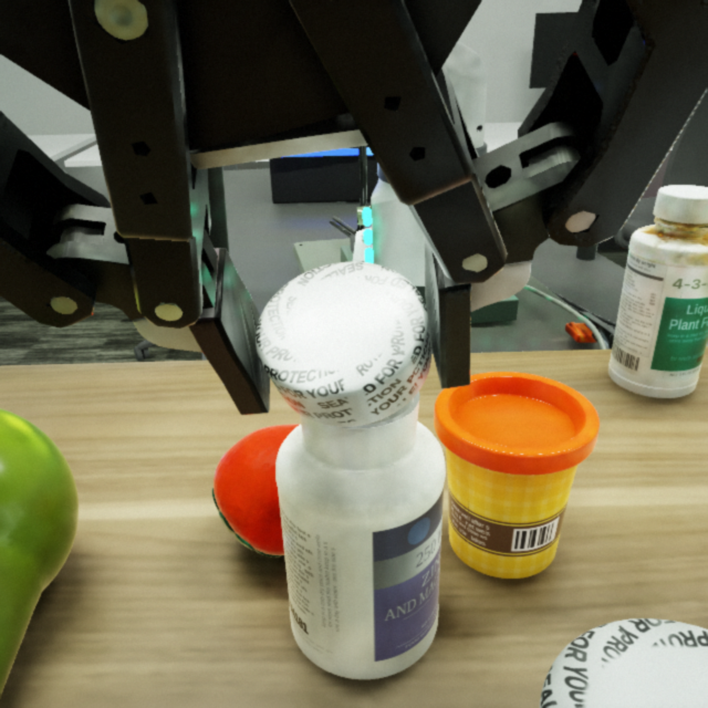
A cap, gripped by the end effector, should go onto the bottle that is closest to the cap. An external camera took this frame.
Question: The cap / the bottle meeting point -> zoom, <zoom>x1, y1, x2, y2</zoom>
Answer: <zoom>200, 250, 420, 470</zoom>
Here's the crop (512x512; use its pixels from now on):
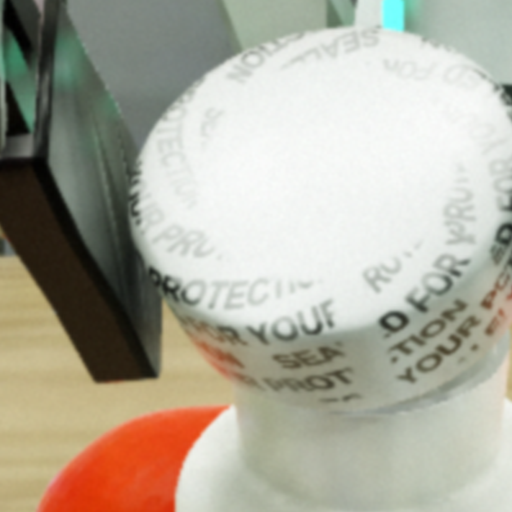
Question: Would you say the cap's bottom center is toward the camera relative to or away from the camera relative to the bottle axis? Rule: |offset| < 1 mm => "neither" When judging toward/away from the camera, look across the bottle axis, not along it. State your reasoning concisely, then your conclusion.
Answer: Bottom at [358, 263], bottle at [367, 335]
Gap along the axis ≈ 10.0 mm
Pushed straight on, it lands at [360, 343]
Its miss has a component of 8.4 px toward the camera
Scale that way ≈ 4.67 px/mm
Offset = 8.4 / 4.67 = 1.8 mm
So: Toward
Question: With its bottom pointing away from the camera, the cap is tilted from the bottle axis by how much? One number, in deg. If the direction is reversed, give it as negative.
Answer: 25
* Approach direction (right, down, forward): [0.02, 0.89, 0.46]
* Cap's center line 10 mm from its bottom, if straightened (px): [356, 178]
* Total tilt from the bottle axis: 27°
